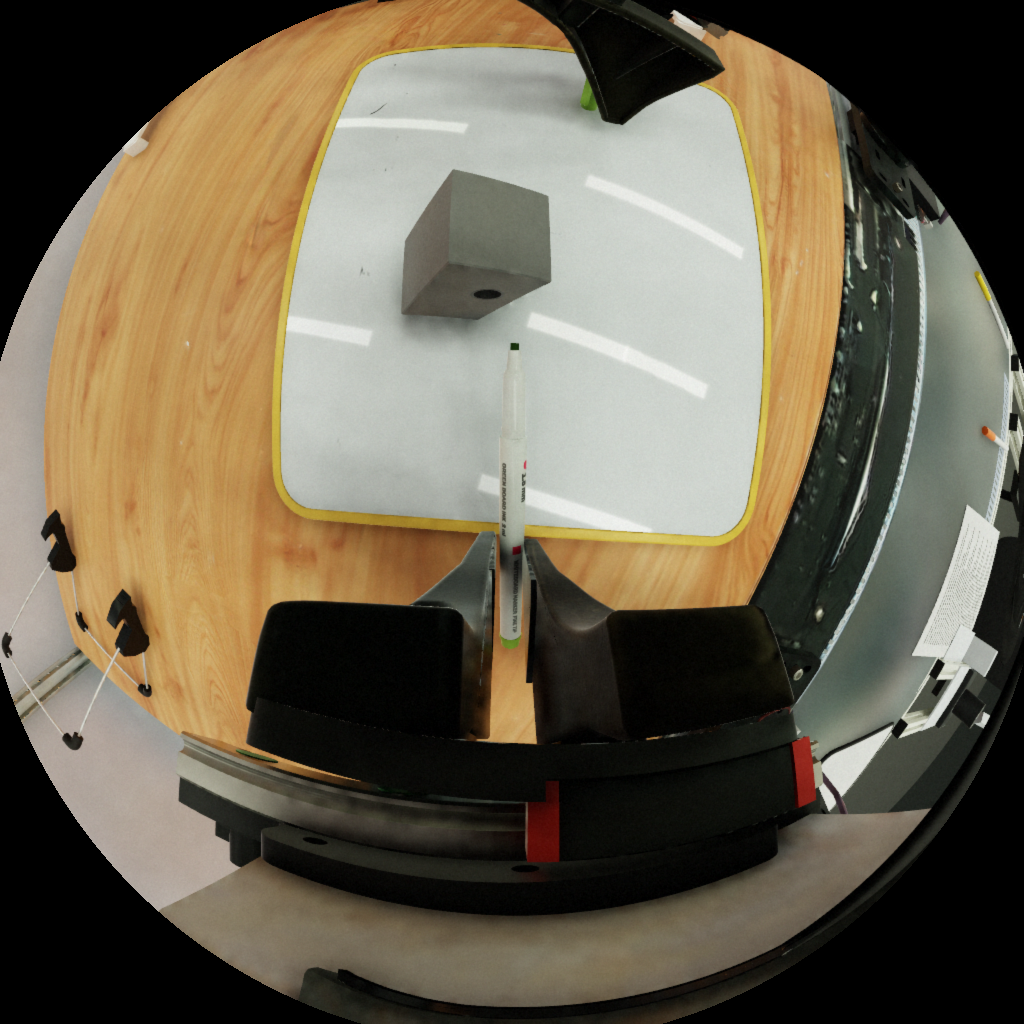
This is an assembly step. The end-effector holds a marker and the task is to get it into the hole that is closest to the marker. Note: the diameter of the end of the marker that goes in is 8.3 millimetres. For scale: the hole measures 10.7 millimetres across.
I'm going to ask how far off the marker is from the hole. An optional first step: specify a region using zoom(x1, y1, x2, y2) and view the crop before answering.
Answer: zoom(400, 170, 660, 430)
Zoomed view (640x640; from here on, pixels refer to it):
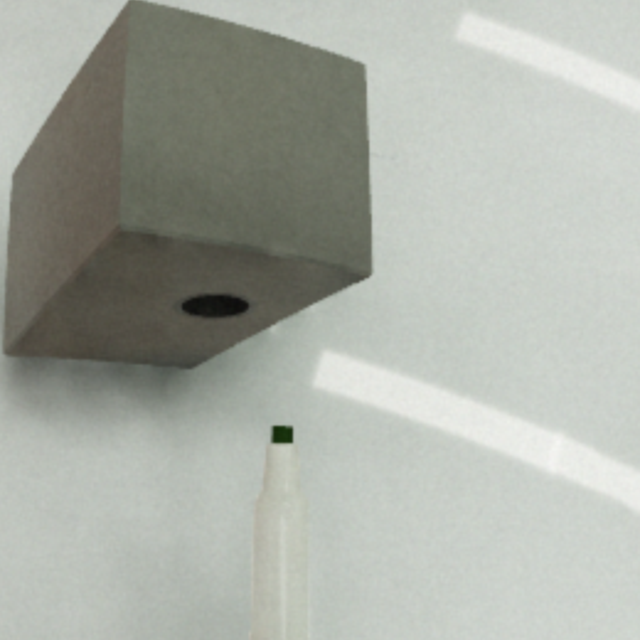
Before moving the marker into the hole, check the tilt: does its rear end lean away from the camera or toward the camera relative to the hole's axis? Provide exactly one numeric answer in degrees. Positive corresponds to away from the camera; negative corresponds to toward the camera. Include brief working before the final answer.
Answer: If it were straight, the marker would be seen about 78° from end-on
It's seen about 89° from end-on
Its rear end leans 89 - 78 = 11° away from the camera, so its leading end points toward the camera
So: +11
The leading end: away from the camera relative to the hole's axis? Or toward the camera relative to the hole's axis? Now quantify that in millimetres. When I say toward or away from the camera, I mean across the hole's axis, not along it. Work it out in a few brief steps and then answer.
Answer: Leading end at (282, 426), hole at (215, 306)
Gap along the axis ≈ 24.0 mm
Pushed straight in, it lands at (281, 266)
Its miss has a component of 39.5 px toward the camera
Scale that way ≈ 2.26 px/mm
Offset = 39.5 / 2.26 = 17.5 mm
So: 17.5 mm toward
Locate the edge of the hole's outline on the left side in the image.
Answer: (181, 307)
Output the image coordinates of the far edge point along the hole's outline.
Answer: (216, 317)
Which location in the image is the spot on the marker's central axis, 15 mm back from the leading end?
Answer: (280, 533)
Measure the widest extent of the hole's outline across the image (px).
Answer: 69
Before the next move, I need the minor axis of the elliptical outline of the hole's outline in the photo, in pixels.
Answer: 22
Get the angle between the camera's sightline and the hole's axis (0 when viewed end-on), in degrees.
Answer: 70
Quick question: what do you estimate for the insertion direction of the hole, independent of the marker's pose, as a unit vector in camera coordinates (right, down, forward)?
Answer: [0.00, -0.97, -0.25]
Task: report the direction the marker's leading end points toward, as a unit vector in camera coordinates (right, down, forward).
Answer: [0.01, -0.91, -0.43]
